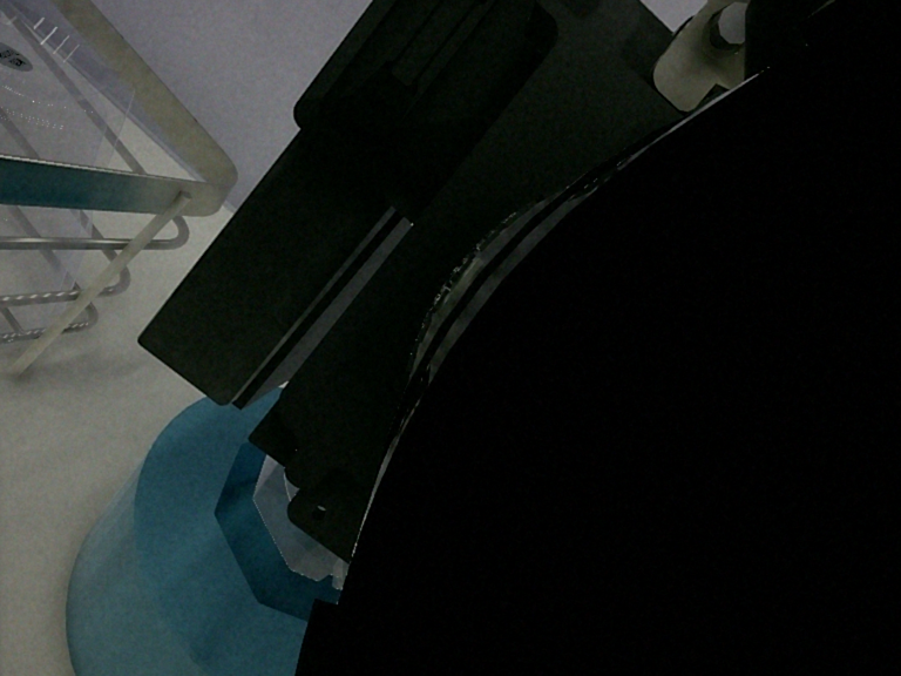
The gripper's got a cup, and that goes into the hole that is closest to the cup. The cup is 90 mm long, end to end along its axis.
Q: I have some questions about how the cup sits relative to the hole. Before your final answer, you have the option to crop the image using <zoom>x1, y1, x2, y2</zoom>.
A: <zoom>180, 316, 540, 676</zoom>
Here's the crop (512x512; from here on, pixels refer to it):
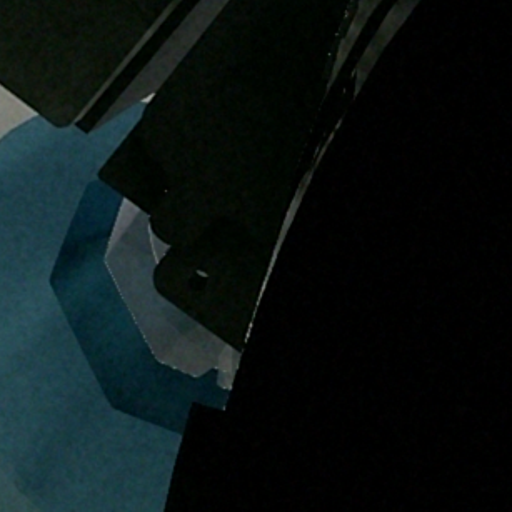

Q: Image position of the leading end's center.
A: [225, 268]

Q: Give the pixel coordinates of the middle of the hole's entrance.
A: [202, 288]

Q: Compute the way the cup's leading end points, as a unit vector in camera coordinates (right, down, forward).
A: [-0.64, 0.66, 0.39]

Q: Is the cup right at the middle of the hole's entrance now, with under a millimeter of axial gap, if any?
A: No

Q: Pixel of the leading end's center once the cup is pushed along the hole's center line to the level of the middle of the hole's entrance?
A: [212, 281]

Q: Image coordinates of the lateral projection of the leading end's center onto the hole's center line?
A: [216, 275]

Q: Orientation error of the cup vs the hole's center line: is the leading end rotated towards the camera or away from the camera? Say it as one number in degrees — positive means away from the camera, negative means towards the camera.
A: 1

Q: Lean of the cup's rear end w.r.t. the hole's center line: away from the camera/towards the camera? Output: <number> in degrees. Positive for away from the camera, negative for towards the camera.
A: -1

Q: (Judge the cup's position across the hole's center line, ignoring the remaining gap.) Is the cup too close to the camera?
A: No.

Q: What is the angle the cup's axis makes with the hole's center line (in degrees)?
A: 1°
